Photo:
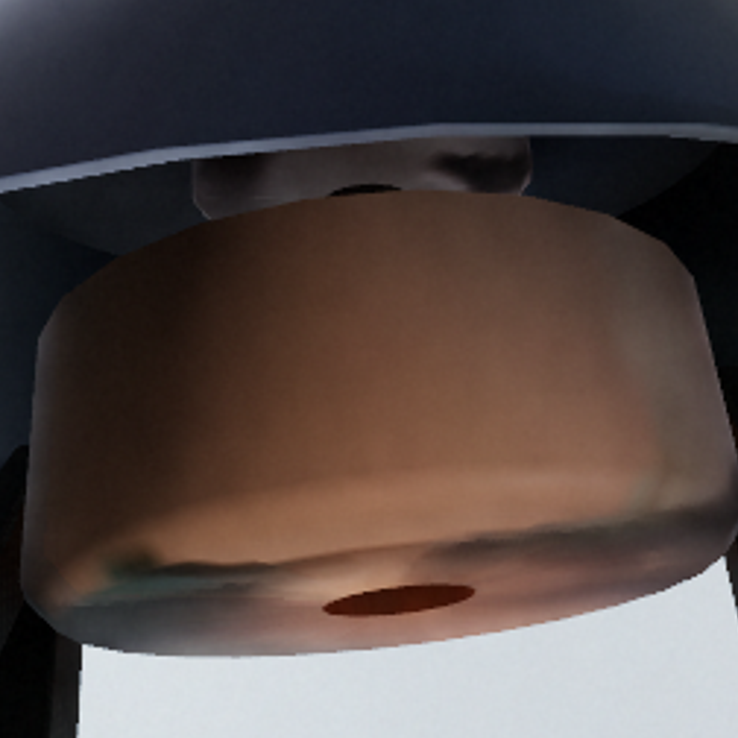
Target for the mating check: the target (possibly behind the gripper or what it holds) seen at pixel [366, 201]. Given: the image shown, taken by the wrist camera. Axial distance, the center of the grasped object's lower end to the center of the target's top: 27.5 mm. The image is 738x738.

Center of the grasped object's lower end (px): (378, 359)
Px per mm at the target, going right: 6.3
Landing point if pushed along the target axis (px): (364, 184)
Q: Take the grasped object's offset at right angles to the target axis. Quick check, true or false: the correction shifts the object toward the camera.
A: False
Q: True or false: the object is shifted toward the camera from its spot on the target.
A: True
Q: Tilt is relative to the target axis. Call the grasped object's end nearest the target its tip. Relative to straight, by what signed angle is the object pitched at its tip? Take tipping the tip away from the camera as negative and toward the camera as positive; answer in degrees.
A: -9°
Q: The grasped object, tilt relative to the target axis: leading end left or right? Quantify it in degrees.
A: 0°
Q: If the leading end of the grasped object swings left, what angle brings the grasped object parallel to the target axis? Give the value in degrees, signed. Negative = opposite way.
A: 0
